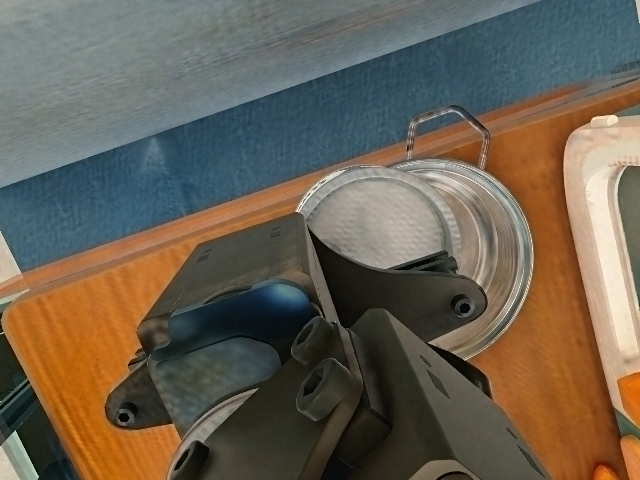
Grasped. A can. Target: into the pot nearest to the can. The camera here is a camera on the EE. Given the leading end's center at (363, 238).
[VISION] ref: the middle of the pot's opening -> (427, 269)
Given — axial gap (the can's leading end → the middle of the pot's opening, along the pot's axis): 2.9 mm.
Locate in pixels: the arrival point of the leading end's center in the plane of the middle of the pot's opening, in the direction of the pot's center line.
(362, 237)
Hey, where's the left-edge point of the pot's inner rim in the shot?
(320, 270)
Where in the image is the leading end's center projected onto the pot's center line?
(429, 270)
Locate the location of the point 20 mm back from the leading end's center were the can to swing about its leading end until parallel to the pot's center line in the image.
(370, 248)
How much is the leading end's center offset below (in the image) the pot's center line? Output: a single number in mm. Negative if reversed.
-15
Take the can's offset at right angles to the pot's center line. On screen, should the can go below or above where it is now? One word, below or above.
below
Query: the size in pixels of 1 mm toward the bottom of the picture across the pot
2.1
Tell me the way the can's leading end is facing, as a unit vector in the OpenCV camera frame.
[-0.06, -0.20, 0.98]
